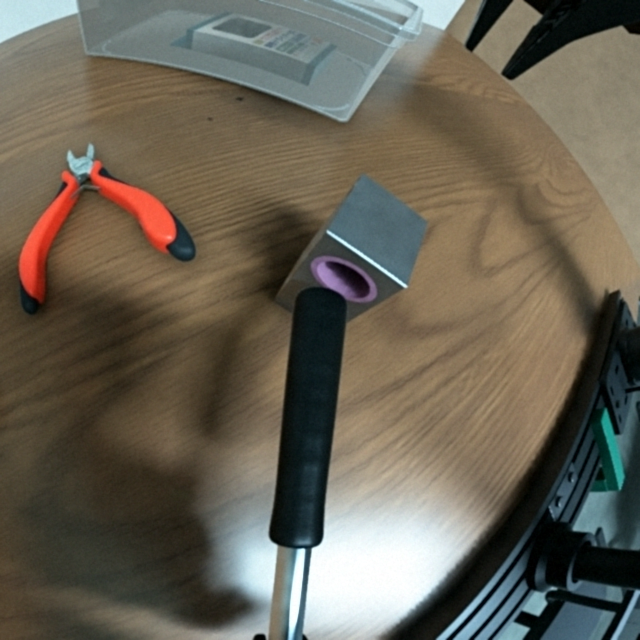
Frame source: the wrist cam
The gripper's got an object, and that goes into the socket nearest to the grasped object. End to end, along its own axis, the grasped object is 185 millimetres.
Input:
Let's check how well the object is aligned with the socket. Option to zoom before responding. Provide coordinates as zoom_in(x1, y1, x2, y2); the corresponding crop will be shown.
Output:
zoom_in(140, 170, 440, 470)
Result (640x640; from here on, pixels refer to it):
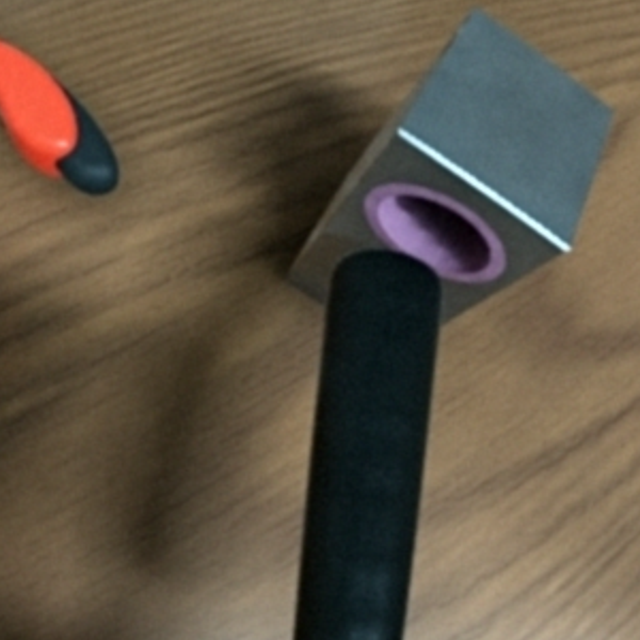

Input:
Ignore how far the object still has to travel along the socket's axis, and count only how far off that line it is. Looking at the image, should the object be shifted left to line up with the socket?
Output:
No

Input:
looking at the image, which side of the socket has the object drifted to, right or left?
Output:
left

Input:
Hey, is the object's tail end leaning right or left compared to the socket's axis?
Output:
Right

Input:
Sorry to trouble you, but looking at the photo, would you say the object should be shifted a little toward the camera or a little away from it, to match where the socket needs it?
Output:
toward

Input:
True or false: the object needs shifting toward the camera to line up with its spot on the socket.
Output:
True

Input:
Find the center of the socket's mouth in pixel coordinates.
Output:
(434, 235)

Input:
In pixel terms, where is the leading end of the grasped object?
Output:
(389, 265)

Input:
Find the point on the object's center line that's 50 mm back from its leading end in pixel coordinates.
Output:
(354, 569)

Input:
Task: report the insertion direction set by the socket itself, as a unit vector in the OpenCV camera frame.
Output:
[0.41, -0.81, 0.43]

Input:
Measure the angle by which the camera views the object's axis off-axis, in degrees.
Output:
59.4°

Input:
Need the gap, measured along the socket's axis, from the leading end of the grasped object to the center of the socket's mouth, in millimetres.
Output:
8 mm

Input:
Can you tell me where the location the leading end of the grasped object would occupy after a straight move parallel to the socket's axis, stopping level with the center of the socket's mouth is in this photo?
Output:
(406, 231)
